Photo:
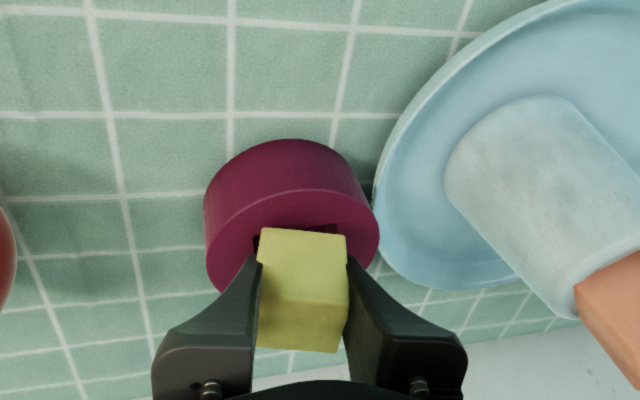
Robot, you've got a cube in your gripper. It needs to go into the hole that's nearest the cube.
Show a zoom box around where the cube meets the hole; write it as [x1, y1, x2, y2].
[180, 130, 430, 380]
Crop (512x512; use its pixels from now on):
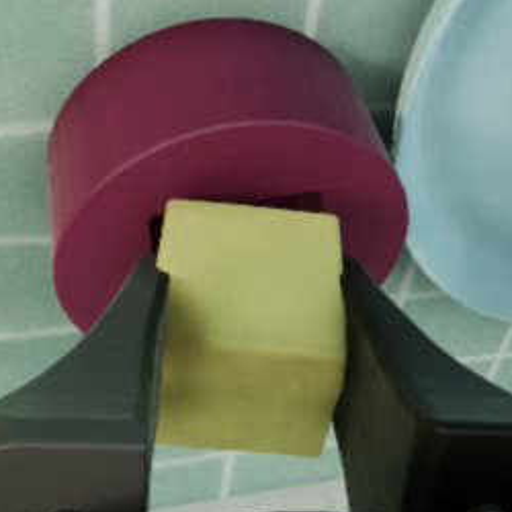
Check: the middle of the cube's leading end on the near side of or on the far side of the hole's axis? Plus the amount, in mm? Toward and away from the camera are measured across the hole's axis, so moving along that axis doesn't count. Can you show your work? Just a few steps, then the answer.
Leading end at (246, 264), hole at (238, 260)
Gap along the axis ≈ 7.5 mm
Pushed straight in, it lands at (239, 238)
Its miss has a component of 20.7 px to the near side
Scale that way ≈ 3.01 px/mm
Offset = 20.7 / 3.01 = 6.9 mm
Final answer: Near side, 6.9 mm
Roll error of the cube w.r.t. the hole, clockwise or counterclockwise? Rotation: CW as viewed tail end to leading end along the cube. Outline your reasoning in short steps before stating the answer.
Across its leading end, its midline runs from (164, 257) to (328, 272)
Matched to the hole, that would run from (164, 262) to (329, 267)
So it's rolled about 5° clockwise
Final answer: Clockwise
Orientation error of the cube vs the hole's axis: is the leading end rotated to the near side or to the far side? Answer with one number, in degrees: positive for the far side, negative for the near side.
4
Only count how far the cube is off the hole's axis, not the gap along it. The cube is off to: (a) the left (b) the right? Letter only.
b
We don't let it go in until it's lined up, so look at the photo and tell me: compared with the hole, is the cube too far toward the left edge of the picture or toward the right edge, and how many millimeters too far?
Toward the right edge, 1.5 mm
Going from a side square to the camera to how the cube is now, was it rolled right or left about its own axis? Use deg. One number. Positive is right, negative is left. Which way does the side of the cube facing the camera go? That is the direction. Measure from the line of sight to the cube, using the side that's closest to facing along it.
2
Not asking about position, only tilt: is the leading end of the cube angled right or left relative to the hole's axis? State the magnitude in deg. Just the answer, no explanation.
Right, 14°
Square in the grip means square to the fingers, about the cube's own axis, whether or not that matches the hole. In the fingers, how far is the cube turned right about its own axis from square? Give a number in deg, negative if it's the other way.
-1
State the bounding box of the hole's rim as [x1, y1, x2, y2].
[147, 188, 323, 325]
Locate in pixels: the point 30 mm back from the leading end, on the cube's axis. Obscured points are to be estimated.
(238, 387)
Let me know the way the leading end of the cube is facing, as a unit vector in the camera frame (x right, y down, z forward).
[0.02, -0.65, 0.76]
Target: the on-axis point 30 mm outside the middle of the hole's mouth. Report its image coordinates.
(267, 374)
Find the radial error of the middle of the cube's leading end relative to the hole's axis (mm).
7.0 mm
